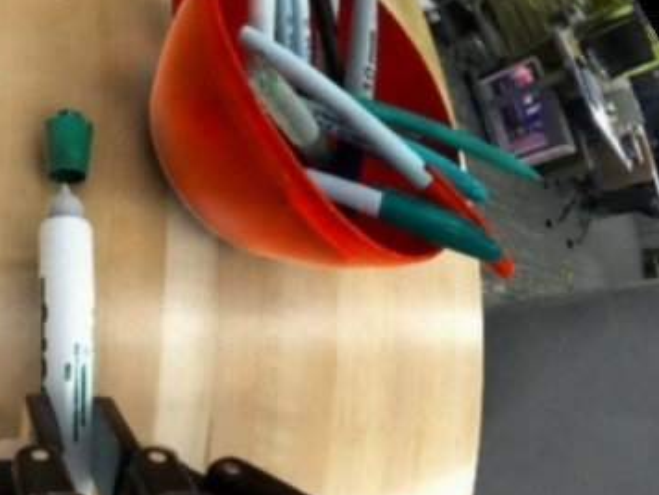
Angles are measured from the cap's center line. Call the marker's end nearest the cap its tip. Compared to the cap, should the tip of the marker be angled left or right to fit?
Right.
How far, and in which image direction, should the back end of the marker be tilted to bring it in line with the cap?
3° to the left
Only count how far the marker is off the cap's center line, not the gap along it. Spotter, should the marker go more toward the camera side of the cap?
No
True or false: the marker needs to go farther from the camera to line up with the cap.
True
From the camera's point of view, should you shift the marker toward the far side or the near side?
The far side
